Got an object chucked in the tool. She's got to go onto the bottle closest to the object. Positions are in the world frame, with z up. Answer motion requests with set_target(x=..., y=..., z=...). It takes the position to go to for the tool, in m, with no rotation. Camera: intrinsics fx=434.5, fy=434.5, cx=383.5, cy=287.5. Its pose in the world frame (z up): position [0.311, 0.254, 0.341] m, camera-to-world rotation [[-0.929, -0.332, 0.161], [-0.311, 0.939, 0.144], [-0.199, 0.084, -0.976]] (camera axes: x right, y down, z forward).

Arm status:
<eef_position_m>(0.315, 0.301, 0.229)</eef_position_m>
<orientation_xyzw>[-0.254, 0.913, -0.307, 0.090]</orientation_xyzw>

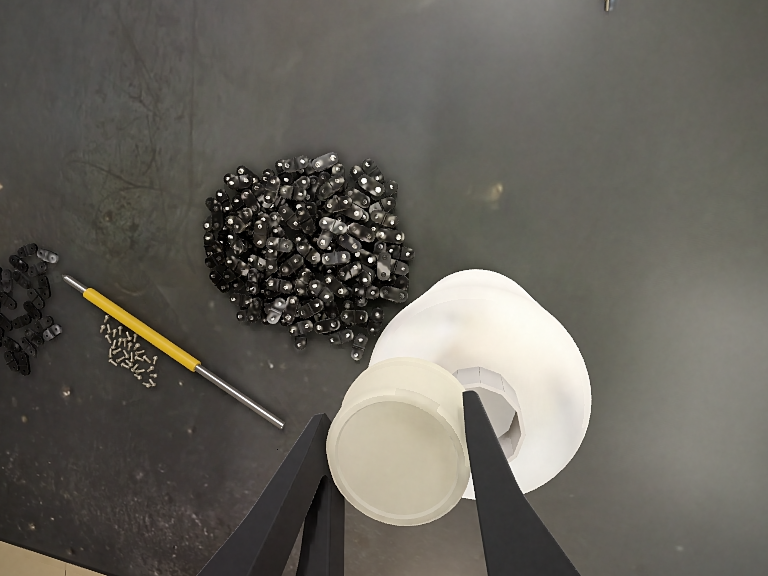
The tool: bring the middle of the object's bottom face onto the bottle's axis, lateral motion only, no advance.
set_target(x=0.292, y=0.304, z=0.229)

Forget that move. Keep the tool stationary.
set_target(x=0.315, y=0.301, z=0.229)

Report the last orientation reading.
[-0.254, 0.913, -0.307, 0.090]
